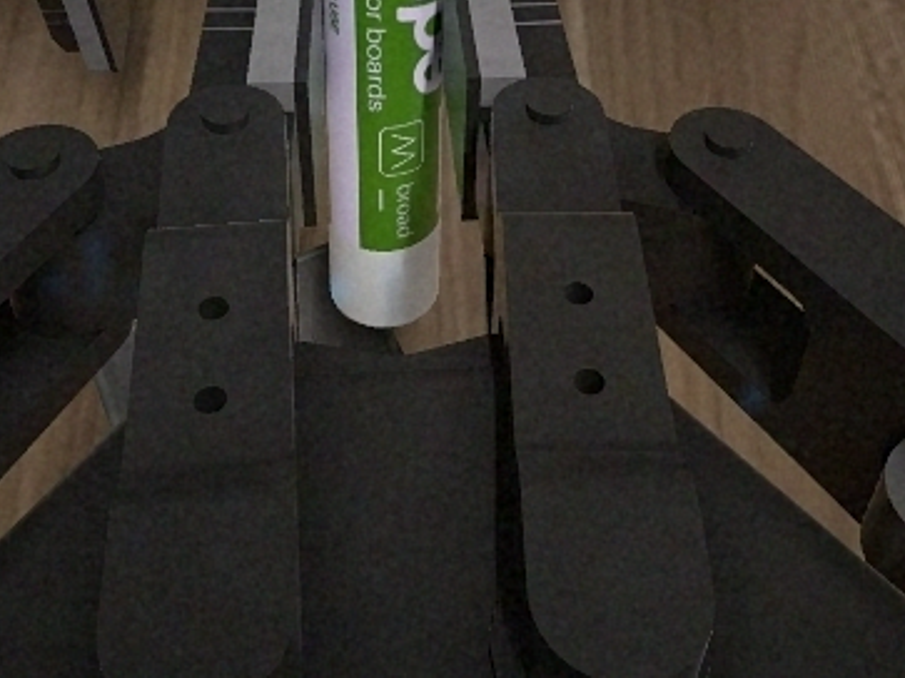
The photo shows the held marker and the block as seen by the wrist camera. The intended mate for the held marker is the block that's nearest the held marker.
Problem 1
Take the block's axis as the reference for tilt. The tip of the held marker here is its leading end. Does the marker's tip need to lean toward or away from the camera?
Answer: It needs to lean away from the camera.

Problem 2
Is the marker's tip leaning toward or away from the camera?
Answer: It's leaning toward the camera.

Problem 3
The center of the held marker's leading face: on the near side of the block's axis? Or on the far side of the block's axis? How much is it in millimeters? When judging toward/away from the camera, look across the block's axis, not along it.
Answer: far side, 5 mm

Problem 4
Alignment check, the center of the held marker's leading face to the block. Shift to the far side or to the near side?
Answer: near side

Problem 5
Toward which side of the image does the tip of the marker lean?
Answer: Left

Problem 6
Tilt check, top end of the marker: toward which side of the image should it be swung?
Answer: Left
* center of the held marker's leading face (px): [385, 286]
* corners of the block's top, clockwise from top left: [80, 342], [344, 233], [465, 471], [173, 616]
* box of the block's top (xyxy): [80, 233, 465, 616]
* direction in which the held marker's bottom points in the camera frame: [-0.04, 0.78, 0.63]
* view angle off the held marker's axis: 40.9°
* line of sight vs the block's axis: 22.5°
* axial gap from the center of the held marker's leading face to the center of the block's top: 29 mm
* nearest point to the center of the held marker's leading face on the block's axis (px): [251, 337]
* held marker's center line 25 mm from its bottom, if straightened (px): [382, 210]
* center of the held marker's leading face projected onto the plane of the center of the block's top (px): [387, 357]
